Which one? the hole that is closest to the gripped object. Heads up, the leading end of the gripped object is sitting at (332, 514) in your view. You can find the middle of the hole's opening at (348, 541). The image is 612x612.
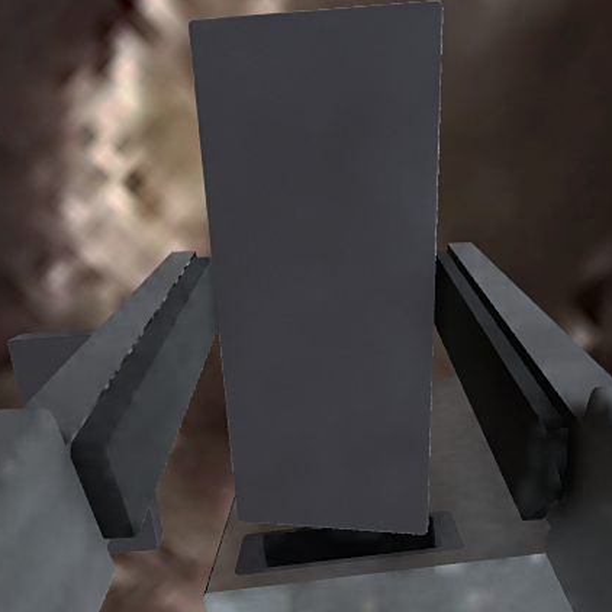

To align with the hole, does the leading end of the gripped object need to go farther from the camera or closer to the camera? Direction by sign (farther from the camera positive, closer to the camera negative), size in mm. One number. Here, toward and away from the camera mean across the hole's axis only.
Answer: 1.9
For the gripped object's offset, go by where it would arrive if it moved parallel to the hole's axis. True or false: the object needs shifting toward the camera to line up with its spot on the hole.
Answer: False
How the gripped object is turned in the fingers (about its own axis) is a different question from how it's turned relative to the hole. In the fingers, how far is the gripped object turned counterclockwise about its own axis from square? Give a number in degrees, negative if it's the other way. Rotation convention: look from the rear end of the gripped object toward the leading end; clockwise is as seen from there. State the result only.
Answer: -9
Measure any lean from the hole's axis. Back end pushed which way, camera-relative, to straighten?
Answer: Away from the camera.
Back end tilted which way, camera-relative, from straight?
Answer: Toward the camera.
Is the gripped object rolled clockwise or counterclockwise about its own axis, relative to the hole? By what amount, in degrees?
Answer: clockwise, 9°
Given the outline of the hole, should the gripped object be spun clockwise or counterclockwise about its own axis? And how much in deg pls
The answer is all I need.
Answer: counterclockwise, 9°
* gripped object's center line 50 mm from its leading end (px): (324, 274)
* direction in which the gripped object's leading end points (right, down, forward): [0.03, 0.96, 0.26]
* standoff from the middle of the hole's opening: 8.6 mm
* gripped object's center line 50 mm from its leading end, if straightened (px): (298, 275)
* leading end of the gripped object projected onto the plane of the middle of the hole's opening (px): (337, 549)
